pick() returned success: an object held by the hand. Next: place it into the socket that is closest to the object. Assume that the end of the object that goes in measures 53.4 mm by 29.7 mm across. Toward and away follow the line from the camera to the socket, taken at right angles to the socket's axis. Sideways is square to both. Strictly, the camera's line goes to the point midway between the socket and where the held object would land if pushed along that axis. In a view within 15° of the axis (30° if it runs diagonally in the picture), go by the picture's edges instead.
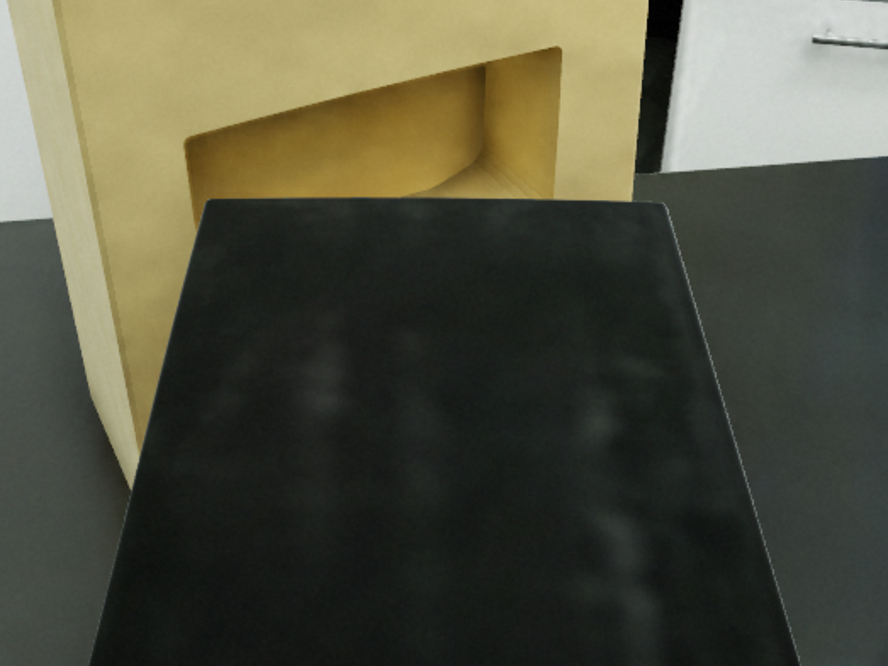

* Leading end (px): (432, 297)
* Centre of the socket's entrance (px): (386, 190)
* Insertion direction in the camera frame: [-0.40, -0.49, 0.77]
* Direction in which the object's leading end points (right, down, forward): [0.05, -0.57, 0.82]
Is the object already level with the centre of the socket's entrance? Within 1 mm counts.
No
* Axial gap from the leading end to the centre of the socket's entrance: 28 mm
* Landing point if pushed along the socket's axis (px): (341, 194)
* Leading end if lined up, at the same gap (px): (481, 291)
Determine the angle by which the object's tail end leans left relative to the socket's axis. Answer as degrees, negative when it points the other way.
+23
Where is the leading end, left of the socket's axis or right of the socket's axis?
Left
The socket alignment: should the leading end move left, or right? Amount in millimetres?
Right, 5 mm
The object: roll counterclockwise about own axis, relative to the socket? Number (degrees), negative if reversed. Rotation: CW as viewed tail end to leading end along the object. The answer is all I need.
-1
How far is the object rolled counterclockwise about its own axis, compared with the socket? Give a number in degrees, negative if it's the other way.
-1
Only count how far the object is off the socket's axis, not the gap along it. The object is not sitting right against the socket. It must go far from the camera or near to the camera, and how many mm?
Far from the camera, by 5 mm.
